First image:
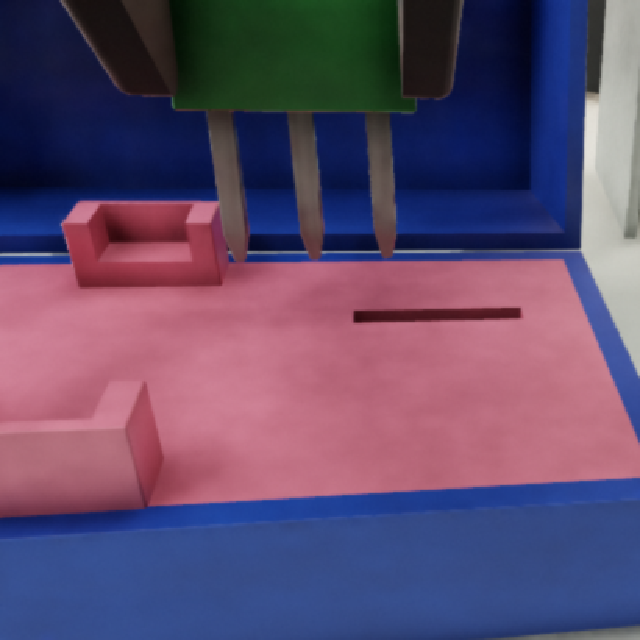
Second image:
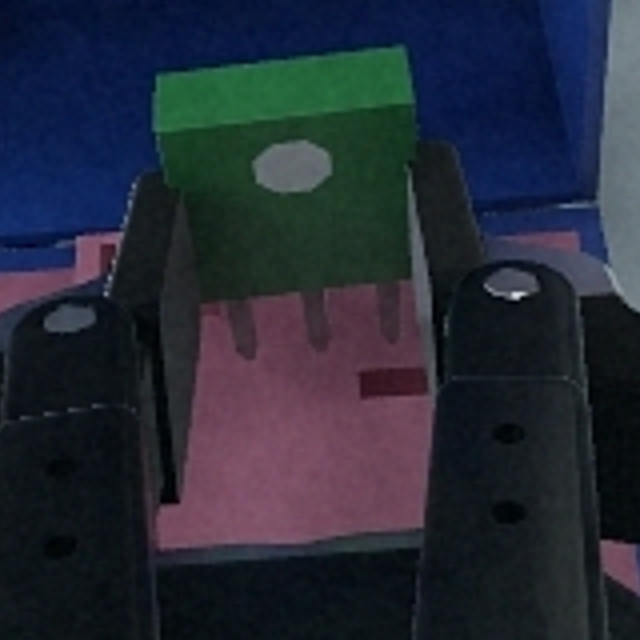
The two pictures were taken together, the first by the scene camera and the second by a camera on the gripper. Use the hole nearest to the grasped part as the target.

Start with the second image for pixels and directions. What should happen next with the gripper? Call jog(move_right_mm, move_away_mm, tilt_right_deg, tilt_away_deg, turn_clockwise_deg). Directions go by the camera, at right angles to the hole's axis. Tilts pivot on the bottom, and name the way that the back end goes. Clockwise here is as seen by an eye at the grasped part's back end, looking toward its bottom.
jog(17.1, -2.3, 1, -10, 3)
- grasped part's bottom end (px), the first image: (315, 259)
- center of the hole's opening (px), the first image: (439, 314)
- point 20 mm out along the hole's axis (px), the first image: (435, 181)
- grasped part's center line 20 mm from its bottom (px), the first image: (300, 109)
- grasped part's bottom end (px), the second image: (321, 349)
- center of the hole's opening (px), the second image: (446, 378)
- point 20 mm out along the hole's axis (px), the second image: (445, 320)
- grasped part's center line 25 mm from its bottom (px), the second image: (304, 239)
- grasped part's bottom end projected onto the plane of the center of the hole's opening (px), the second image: (324, 371)
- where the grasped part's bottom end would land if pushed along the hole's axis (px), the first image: (320, 310)
